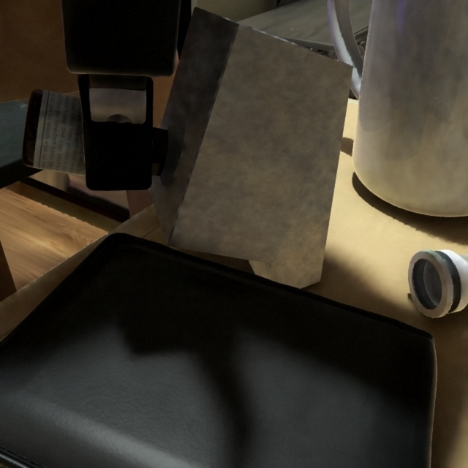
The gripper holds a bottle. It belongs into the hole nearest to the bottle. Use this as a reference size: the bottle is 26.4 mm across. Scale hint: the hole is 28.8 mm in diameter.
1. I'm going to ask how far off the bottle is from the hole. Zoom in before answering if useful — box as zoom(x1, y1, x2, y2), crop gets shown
zoom(0, 40, 240, 280)
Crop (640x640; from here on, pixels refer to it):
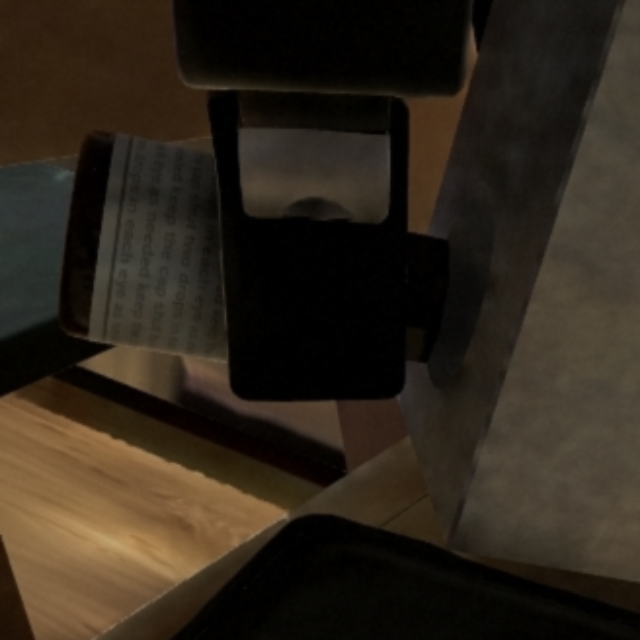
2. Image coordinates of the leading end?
(434, 300)
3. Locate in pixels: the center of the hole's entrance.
(458, 285)
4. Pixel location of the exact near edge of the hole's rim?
(485, 291)
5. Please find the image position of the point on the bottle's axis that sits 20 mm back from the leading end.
(287, 272)
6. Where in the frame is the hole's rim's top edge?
(482, 181)
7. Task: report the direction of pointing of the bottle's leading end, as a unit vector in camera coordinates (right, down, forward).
[0.93, 0.13, 0.35]
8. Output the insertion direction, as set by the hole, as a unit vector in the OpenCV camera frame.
[0.91, 0.17, 0.38]
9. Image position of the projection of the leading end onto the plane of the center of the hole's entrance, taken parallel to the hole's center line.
(451, 304)
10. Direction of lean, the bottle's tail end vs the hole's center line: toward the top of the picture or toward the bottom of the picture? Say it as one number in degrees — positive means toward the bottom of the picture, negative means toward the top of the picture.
+3
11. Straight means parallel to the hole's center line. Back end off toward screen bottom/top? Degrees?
Toward screen bottom, 3°
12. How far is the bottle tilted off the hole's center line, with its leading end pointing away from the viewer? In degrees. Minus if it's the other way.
-1
